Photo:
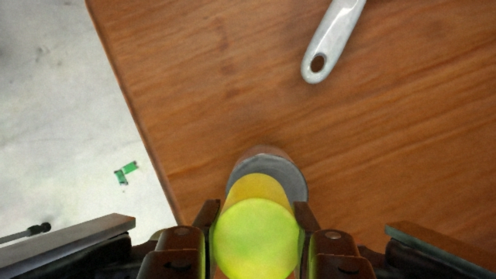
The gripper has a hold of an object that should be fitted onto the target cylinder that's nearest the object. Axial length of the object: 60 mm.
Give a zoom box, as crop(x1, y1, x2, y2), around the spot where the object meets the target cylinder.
crop(180, 109, 350, 279)
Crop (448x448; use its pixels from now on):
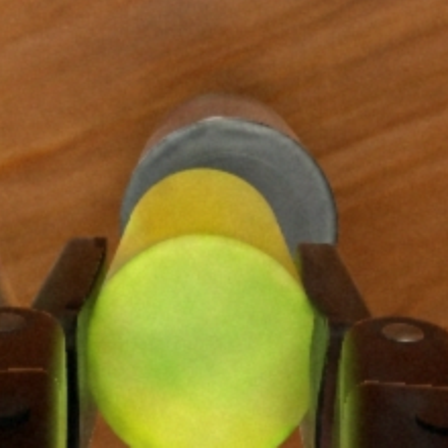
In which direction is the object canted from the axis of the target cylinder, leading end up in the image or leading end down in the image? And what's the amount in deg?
1.5° down
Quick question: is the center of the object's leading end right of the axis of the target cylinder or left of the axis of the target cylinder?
left
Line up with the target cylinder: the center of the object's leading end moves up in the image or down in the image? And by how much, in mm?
2.1 mm up
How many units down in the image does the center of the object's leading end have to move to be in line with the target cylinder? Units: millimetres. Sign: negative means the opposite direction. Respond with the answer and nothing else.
-2.1
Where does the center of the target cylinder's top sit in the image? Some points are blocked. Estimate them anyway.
[228, 228]
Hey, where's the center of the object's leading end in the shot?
[202, 244]
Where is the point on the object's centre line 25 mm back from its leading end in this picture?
[202, 280]
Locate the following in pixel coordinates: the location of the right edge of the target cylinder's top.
[339, 228]
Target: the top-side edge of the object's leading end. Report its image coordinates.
[202, 167]
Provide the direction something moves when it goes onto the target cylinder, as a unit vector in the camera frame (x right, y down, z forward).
[0.03, -0.07, 1.00]
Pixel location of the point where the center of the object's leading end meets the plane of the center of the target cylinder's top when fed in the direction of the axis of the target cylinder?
[202, 238]
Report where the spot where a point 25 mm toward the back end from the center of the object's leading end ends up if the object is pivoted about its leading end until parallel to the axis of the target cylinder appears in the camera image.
[202, 284]
